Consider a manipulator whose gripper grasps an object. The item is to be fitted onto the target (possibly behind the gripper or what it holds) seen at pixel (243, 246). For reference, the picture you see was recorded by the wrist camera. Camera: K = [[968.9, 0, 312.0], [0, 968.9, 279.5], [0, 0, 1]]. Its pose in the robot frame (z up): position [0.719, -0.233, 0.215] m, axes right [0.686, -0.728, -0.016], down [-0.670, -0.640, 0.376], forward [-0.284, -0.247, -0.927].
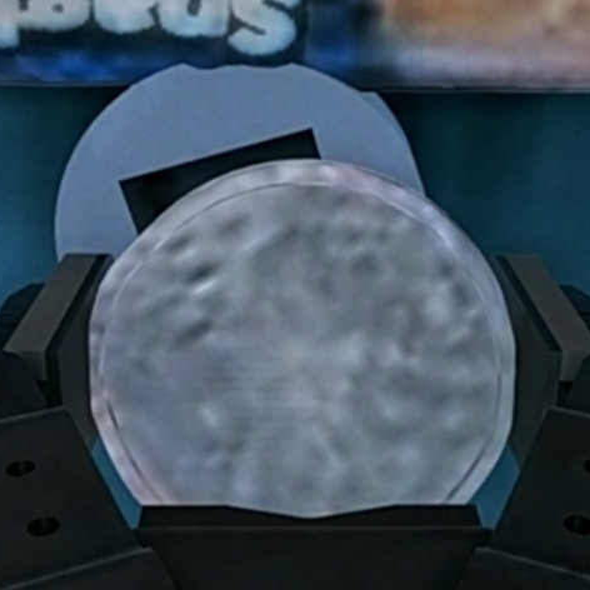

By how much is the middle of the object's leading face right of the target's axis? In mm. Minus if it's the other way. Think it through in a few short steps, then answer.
Leading end at [301, 366], target at [243, 246]
Gap along the axis ≈ 15.2 mm
Pushed straight on, it lands at [303, 323]
Its miss has a component of 69.7 px right
Scale that way ≈ 6.28 px/mm
Offset = 69.7 / 6.28 = 11.1 mm
Answer: 11.1

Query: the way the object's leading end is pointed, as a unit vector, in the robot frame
[-0.17, -0.11, -0.98]

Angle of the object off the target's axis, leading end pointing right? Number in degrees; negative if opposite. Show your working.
Leading end at [301, 366]
10 mm back along its center line: [301, 386]
If it were straight, that would be at [299, 399]
The difference has a component of 0.5 px right
At about 7.27 px/mm, that's 0.5 / 7.27 = 0.1 mm
Its back end leans asin(0.1 / 10) = 1° that way, so its leading end points left
Answer: -1

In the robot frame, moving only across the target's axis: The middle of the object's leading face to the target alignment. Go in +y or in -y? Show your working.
Move right ≈ -11.1 mm, along [0.58, -0.82, 0.00]
Move away from the camera ≈ -11.6 mm, along [-0.82, -0.58, 0.00]
y: -11.1 × -0.82 + -11.6 × -0.58 = 15.8 mm
Answer: +y

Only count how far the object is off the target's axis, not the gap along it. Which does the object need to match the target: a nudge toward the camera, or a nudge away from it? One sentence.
It needs a nudge toward the camera.

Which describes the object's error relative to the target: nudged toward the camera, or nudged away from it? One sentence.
It's nudged away from the camera.

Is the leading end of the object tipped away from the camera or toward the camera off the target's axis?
Away

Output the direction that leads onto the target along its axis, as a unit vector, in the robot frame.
[0.00, 0.00, -1.00]

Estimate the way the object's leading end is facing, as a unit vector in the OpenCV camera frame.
[-0.02, -0.19, 0.98]

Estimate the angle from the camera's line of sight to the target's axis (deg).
21°

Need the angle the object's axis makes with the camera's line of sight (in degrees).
16°

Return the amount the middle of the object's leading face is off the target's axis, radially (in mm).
16.1 mm
